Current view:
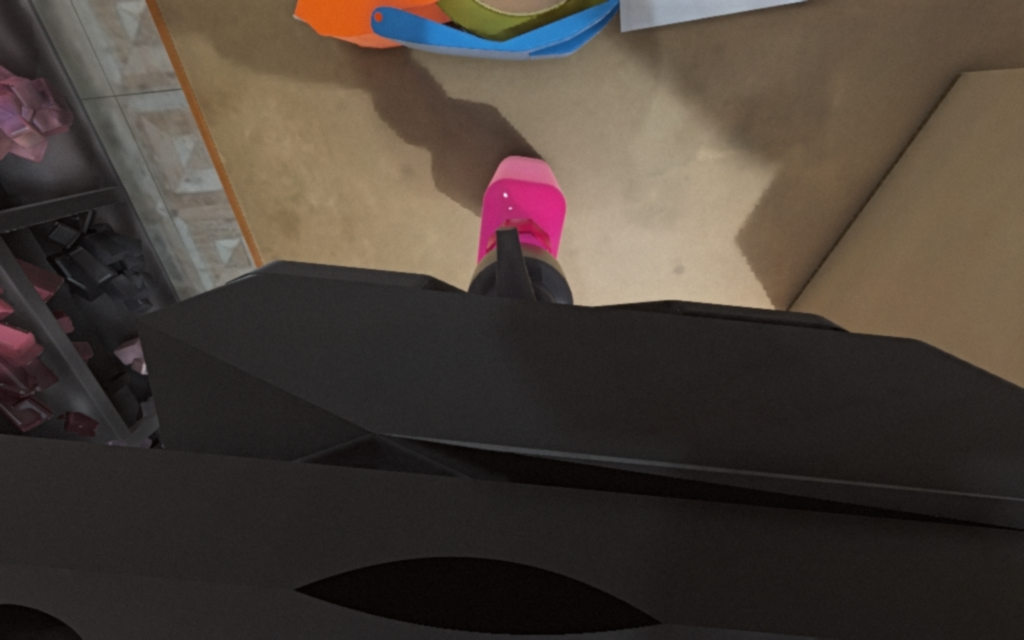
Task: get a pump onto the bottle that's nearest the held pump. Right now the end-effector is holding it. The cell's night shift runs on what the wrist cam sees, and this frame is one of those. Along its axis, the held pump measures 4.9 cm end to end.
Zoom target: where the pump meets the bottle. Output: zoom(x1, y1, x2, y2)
zoom(440, 180, 600, 340)
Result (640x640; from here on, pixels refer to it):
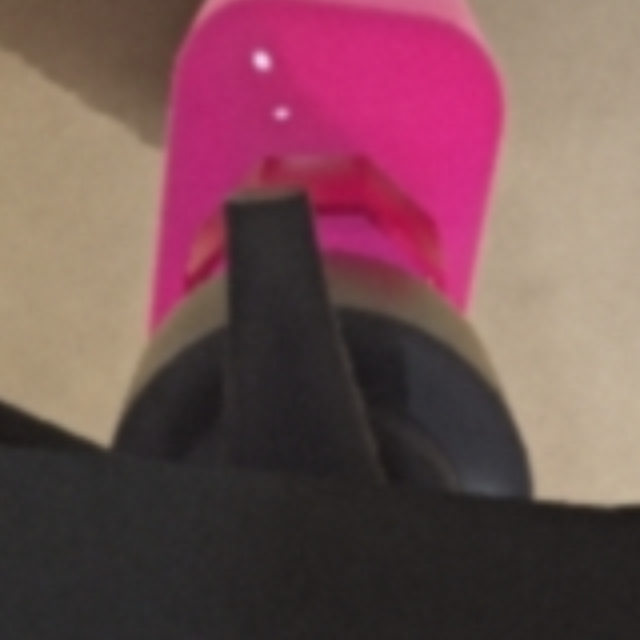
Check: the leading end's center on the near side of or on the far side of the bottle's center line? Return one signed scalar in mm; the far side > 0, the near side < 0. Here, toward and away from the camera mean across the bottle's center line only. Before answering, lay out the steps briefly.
Leading end at (314, 438), bottle at (316, 330)
Gap along the axis ≈ 28.5 mm
Pushed straight on, it lands at (319, 330)
Its miss has a component of 0.6 px to the far side
Scale that way ≈ 8.87 px/mm
Offset = 0.6 / 8.87 = 0.1 mm
Answer: 0.1
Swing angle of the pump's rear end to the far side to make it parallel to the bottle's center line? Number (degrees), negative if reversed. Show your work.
Leading end at (314, 438)
10 mm back along its center line: (315, 474)
If it were straight, that would be at (312, 485)
The difference has a component of 10.8 px to the near side
At about 10.47 px/mm, that's 10.8 / 10.47 = 1.0 mm
Its rear end leans asin(1.0 / 10) = 6° that way, so its leading end points to the far side
Answer: 6
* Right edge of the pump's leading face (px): (506, 446)
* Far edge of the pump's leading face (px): (306, 614)
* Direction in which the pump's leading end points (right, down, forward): [0.00, -0.38, 0.93]
